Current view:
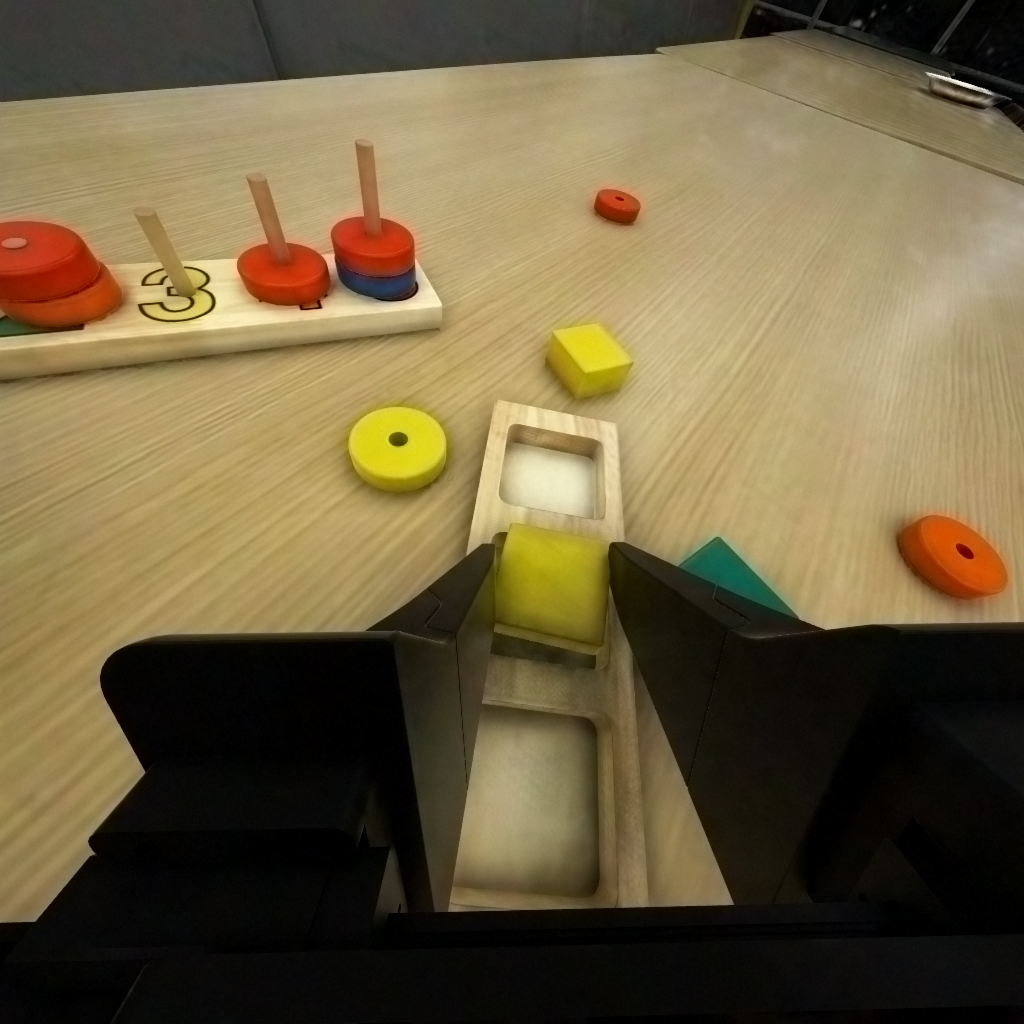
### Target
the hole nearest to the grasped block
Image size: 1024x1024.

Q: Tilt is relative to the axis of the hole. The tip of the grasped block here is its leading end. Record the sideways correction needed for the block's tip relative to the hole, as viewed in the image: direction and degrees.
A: Left, 9°
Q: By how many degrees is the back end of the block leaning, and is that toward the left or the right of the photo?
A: 9°, toward the left.
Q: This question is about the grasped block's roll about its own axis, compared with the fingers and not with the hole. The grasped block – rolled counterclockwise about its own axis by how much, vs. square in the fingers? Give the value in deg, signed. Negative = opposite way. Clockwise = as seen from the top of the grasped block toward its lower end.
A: -14
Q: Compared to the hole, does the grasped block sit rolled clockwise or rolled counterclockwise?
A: clockwise
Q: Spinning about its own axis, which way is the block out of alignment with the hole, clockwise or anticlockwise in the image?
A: It's out clockwise.
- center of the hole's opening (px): (547, 595)
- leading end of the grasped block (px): (549, 592)
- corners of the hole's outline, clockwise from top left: (492, 529), (607, 549), (610, 672), (473, 651)
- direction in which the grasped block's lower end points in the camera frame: [-0.01, 0.55, 0.83]
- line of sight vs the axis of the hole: 24°
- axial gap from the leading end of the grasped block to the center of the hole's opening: 3.1 mm
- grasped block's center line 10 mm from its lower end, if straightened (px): (558, 580)
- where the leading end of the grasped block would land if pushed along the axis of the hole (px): (547, 595)
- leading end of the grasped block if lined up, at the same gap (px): (549, 592)
